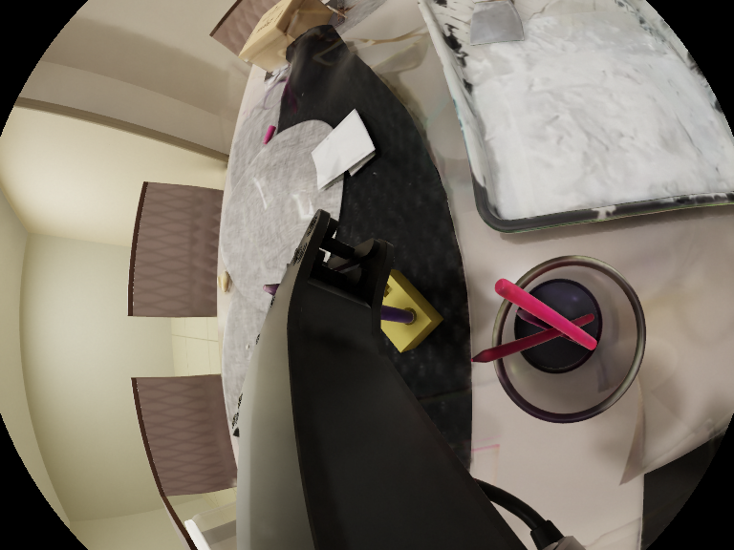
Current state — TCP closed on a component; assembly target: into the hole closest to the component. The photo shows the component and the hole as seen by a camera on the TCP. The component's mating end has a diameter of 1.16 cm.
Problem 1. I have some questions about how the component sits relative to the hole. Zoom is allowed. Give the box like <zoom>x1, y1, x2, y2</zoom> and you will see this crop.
<zoom>350, 280, 450, 380</zoom>
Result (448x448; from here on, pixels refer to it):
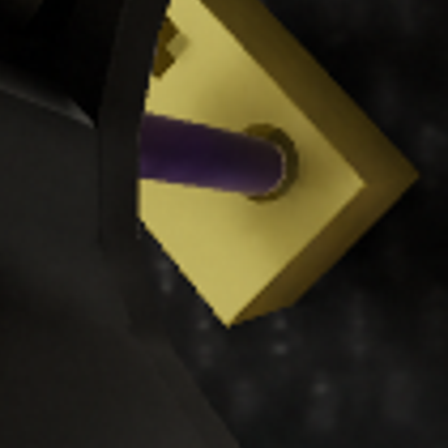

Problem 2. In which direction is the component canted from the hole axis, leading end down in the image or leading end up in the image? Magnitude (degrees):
8 degrees down

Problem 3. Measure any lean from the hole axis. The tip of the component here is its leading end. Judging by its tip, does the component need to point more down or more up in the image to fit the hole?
up

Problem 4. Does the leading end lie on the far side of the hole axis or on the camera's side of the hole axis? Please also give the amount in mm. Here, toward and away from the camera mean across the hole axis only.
2.7 mm to the camera's side

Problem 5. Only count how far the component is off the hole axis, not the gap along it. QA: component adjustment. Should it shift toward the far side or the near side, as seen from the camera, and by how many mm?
Far side, 2.7 mm

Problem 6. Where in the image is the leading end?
(266, 168)

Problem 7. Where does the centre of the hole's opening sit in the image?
(262, 163)

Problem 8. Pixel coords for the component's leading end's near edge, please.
(289, 165)

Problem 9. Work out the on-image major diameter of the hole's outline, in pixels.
80

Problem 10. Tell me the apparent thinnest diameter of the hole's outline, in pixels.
70

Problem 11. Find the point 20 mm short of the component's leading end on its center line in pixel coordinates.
(213, 158)

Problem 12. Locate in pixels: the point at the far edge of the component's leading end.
(243, 170)

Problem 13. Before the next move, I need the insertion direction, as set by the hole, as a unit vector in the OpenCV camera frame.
[0.58, 0.09, 0.81]

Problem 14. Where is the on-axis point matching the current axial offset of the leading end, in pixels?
(253, 163)

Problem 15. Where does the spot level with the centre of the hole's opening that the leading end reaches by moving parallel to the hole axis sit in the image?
(274, 167)
